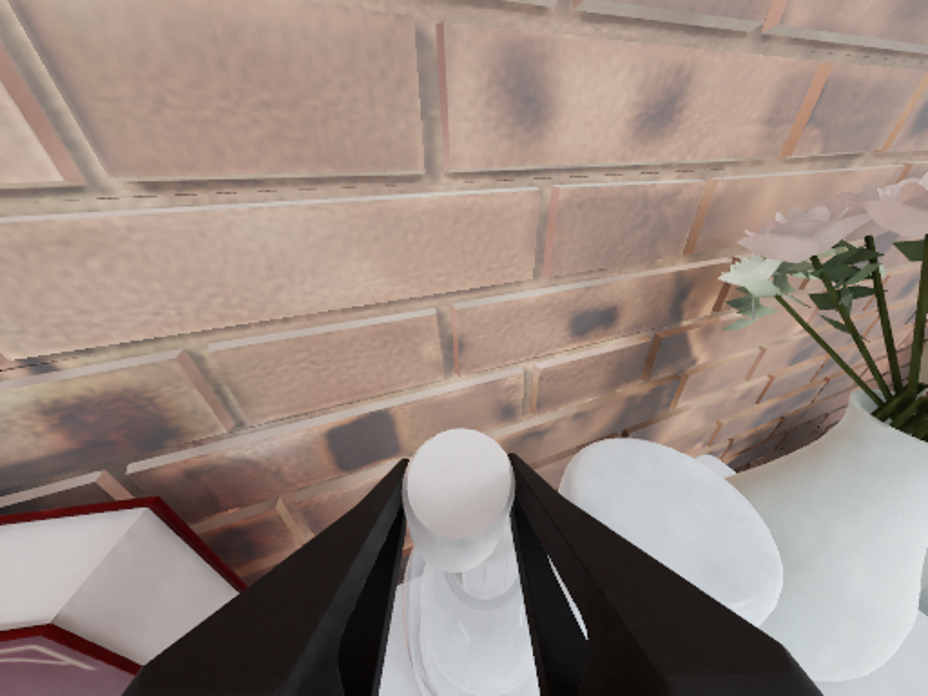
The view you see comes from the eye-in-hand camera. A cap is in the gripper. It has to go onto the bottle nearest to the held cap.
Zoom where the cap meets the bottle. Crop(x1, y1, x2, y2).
crop(340, 380, 570, 610)
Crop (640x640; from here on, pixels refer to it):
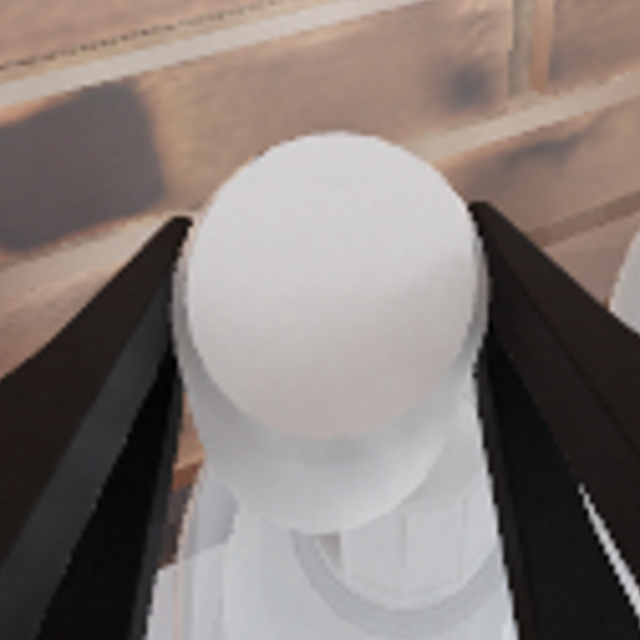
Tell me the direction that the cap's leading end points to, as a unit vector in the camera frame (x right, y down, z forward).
[-0.03, 0.74, 0.67]
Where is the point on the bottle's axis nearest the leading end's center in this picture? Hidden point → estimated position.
(402, 360)
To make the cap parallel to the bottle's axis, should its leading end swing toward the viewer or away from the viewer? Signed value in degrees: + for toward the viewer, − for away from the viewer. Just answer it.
11
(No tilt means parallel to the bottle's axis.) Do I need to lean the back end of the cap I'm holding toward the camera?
No.
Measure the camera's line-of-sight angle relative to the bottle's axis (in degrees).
28°
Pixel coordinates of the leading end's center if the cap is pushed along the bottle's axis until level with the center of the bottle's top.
(329, 384)
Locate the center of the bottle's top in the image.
(402, 383)
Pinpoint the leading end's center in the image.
(327, 361)
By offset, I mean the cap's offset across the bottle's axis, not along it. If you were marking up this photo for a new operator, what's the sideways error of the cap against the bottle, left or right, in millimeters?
Left, 10 mm
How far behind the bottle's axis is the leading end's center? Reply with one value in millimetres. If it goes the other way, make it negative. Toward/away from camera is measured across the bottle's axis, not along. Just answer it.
0
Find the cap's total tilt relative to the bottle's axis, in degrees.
12°
